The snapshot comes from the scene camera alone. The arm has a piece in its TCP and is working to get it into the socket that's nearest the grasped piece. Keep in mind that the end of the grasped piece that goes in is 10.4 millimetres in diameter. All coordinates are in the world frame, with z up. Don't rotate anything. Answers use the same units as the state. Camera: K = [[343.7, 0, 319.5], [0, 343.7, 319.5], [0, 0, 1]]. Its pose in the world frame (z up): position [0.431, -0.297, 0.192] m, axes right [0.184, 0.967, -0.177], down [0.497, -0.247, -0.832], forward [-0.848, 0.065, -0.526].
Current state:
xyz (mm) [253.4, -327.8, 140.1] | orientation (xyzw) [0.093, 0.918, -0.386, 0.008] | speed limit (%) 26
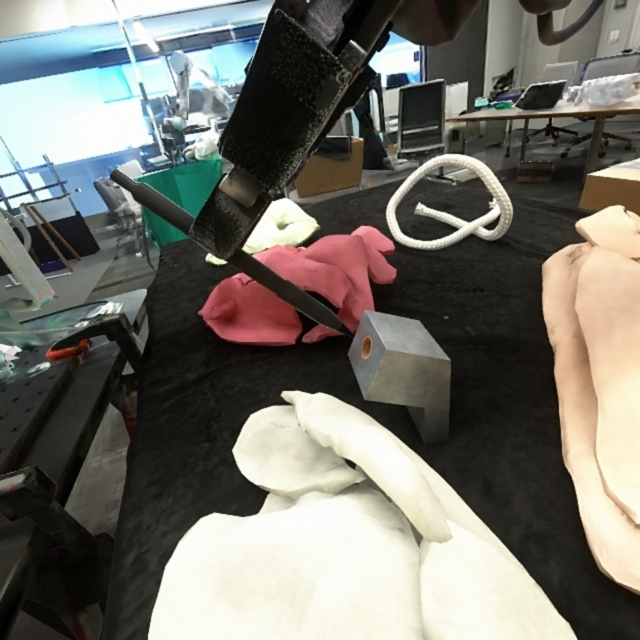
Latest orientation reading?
[0.093, 0.918, -0.386, 0.008]

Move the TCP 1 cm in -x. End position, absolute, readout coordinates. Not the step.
[243.4, -327.8, 140.1]
